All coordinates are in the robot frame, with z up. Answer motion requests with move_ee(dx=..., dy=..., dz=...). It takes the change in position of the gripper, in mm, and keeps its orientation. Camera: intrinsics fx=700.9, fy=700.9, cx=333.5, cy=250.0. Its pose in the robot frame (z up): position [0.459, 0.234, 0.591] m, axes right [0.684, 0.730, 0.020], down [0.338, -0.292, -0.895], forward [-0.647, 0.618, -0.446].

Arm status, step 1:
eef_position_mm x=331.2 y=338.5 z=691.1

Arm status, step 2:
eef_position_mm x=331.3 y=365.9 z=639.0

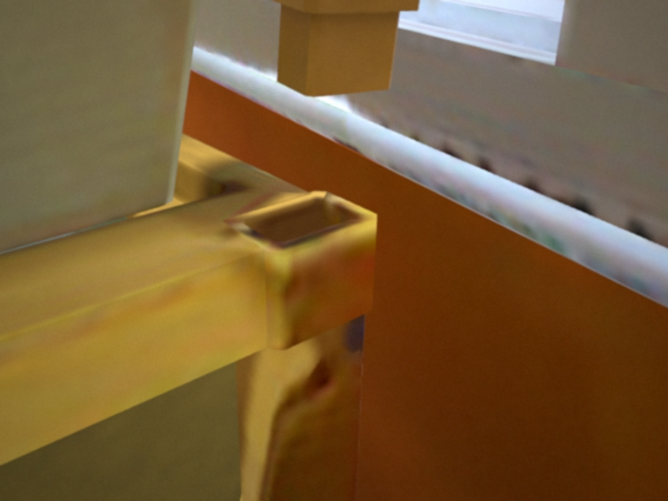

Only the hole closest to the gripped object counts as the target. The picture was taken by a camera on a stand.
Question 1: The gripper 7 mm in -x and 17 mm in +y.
move_ee(dx=-7.0, dy=17.0, dz=0.0)
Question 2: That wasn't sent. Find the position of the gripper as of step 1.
x=331.2 y=338.5 z=691.1
